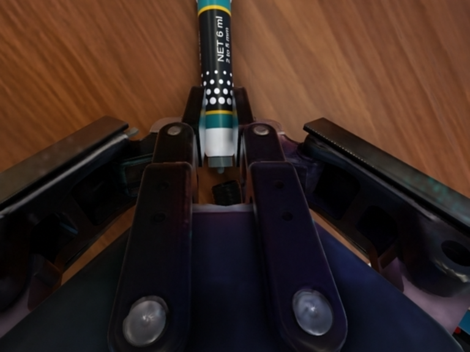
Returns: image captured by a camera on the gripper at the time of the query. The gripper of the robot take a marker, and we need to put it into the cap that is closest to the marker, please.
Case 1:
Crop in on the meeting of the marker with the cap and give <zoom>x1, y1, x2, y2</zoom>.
<zoom>140, 90, 250, 200</zoom>
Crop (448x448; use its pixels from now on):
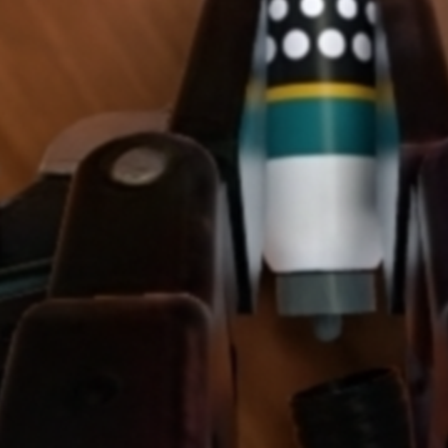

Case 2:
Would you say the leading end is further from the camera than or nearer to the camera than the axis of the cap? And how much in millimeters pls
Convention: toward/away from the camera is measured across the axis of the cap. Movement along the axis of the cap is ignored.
Can't tell exactly from this view: probably between 3.0 mm nearer and 9.0 mm further. A closer look or another angle would help.

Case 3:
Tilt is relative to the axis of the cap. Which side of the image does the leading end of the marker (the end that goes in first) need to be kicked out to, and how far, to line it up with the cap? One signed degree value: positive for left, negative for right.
-14°

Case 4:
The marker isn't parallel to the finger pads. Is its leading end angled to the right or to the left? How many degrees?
Right, 2°

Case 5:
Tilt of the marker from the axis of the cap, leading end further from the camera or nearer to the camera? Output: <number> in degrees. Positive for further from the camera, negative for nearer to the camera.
-1
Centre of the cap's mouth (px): (342, 383)
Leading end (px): (327, 341)
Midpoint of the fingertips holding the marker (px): (321, 60)
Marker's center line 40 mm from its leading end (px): (315, 29)
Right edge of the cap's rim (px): (393, 368)
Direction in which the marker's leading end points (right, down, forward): [0.04, 1.00, 0.07]

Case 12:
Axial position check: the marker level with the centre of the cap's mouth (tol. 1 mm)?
No
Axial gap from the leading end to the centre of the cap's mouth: 6.0 mm
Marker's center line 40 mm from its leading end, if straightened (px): (240, 39)
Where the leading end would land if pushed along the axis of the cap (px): (340, 384)
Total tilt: 14°
